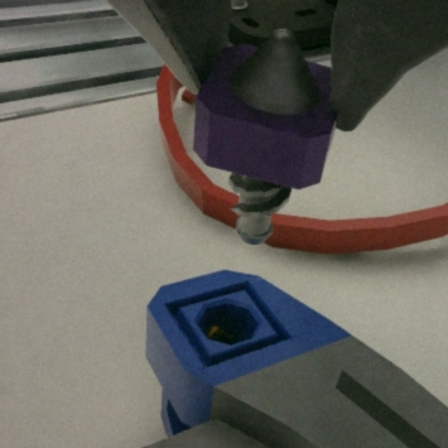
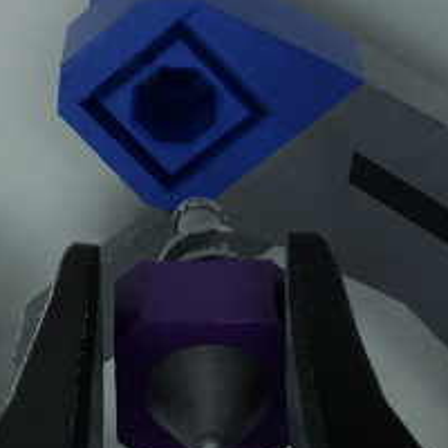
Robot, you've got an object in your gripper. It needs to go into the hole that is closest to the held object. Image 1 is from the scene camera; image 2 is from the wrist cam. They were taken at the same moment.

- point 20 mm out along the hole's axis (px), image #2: (175, 173)
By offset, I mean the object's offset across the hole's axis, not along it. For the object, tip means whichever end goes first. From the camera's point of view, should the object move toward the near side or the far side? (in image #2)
Toward the near side.
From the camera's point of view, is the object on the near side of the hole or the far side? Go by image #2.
The far side.
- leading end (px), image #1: (253, 236)
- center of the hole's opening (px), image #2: (176, 108)
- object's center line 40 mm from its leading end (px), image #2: (210, 430)
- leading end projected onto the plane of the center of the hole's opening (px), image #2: (196, 123)
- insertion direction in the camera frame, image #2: [0.03, -0.41, 0.91]
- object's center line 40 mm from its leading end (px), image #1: (280, 55)
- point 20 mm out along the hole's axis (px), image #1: (237, 249)
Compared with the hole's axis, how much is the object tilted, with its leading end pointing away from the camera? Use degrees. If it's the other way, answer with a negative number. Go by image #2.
-7
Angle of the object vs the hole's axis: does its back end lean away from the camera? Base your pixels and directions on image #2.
yes
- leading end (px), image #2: (198, 211)
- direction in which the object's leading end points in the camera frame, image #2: [0.00, -0.52, 0.85]
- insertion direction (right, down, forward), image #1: [-0.24, 0.77, 0.59]
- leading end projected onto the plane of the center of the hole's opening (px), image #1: (239, 331)
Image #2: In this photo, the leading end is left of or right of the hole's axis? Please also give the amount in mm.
right, 3.0 mm
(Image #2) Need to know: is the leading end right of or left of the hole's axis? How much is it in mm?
right, 3.0 mm
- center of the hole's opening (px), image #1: (228, 320)
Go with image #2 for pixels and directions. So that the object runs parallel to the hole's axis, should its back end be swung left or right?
left
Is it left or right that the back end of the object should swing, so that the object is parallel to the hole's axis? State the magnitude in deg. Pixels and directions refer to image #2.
left, 2 deg
